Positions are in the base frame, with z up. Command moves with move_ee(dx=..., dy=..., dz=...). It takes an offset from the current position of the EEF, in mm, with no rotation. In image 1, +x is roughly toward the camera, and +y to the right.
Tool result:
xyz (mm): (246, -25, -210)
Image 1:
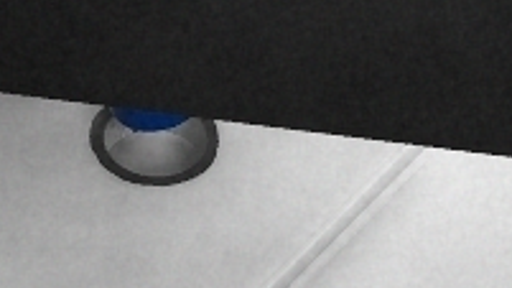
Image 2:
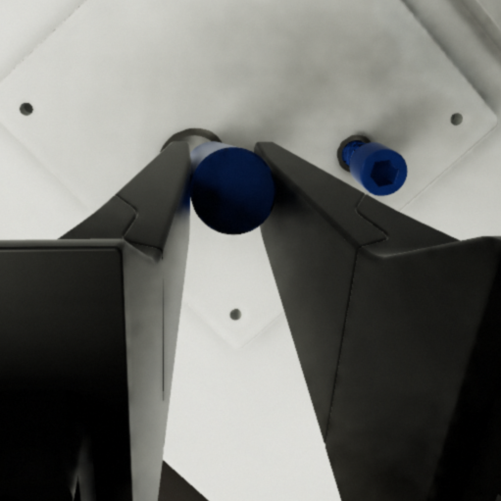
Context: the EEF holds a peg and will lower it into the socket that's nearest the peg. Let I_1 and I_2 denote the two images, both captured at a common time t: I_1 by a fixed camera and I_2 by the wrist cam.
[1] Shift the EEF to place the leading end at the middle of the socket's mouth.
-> move_ee(dx=5, dy=0, dz=-4)

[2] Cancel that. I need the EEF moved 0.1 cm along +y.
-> move_ee(dx=0, dy=1, dz=0)
